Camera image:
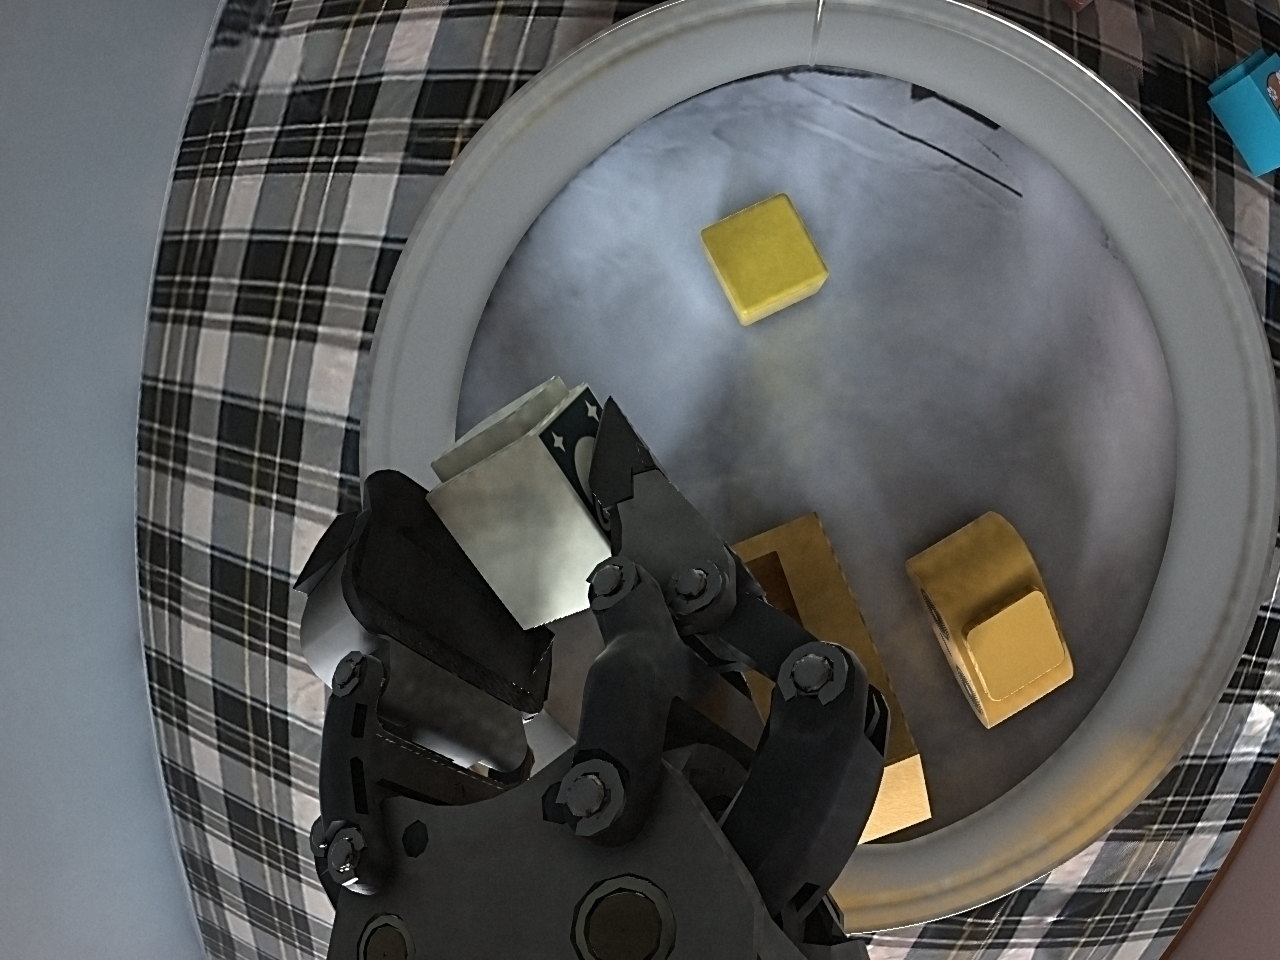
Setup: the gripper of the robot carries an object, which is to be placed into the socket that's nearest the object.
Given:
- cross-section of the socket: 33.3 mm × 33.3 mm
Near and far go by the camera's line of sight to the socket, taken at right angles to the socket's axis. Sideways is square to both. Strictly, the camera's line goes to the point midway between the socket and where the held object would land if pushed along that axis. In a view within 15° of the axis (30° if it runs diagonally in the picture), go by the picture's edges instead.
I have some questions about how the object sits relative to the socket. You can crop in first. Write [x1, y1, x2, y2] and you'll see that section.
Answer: [390, 230, 950, 790]
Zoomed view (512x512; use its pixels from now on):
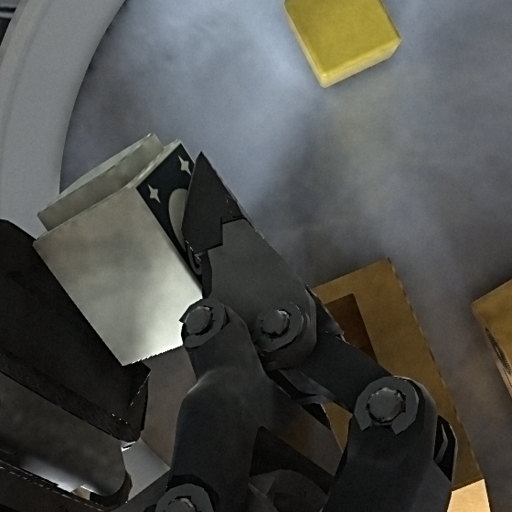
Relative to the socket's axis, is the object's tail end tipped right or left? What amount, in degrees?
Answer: Left, 1°
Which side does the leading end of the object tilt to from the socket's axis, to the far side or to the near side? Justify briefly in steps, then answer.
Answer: If it were straight, the object would be seen about 51° from end-on
It's seen about 70° from end-on
Its tail end leans 70 - 51 = 19° to the far side, so its leading end points to the near side
So: Near side
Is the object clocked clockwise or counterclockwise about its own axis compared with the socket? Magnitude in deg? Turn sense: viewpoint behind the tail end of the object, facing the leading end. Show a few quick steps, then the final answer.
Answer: Across its leading end, its midline runs from (144, 330) to (243, 290)
Matched to the socket, that would run from (141, 337) to (245, 283)
So it's rolled about 12° clockwise
So: Clockwise, 12°
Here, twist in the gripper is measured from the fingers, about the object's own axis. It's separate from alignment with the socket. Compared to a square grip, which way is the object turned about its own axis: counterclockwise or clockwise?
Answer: Clockwise
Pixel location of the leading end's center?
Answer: (191, 311)
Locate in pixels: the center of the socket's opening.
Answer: (311, 355)
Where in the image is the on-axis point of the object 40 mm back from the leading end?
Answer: (98, 176)
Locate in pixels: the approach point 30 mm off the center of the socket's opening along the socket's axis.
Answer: (270, 284)
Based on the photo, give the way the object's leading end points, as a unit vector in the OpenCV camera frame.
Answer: [0.52, 0.81, 0.26]
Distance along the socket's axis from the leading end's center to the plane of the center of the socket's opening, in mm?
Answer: 32.3 mm
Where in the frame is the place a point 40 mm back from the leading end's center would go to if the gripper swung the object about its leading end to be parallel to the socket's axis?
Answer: (104, 189)
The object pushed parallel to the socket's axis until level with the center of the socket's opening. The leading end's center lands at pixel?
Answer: (244, 383)
